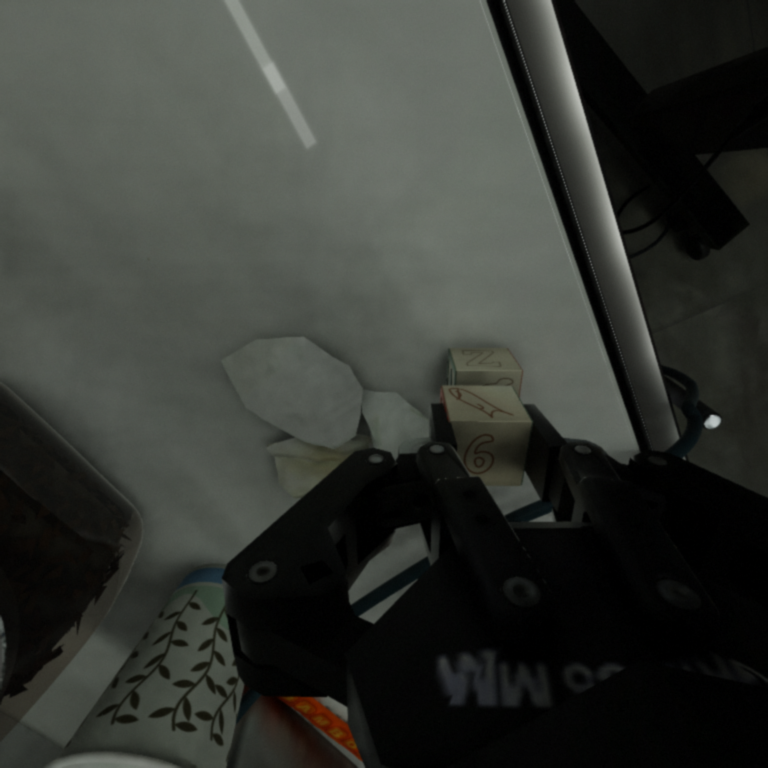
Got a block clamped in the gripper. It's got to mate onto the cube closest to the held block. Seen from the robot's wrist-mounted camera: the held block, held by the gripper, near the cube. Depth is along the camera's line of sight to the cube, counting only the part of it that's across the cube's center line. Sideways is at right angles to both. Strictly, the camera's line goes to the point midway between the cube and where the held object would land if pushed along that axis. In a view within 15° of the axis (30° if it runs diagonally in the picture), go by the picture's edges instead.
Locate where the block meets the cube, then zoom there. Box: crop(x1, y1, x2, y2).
crop(370, 300, 570, 500)
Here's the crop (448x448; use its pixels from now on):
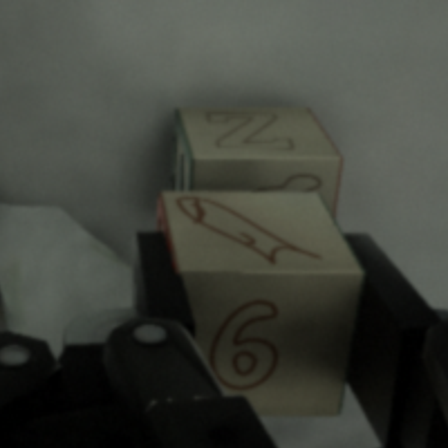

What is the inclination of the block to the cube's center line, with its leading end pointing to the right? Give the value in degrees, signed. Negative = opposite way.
-0.1

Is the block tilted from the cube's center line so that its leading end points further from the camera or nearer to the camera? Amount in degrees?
nearer, 0.4°

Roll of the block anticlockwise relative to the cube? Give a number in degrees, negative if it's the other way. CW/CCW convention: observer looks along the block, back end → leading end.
-0.5

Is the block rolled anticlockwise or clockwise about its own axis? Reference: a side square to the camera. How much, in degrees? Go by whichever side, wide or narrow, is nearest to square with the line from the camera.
clockwise, 20.5°

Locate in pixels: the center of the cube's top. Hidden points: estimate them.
(260,223)

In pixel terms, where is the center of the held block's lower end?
(231,258)

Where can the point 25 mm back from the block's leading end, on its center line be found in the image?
(256,331)

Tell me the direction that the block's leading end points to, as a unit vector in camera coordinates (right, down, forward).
[0.03, -0.44, 0.90]

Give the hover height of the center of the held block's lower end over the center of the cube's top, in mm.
12.2 mm

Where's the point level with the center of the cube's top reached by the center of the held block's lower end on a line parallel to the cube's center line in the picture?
(222,228)

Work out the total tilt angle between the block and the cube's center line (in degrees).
0.5°
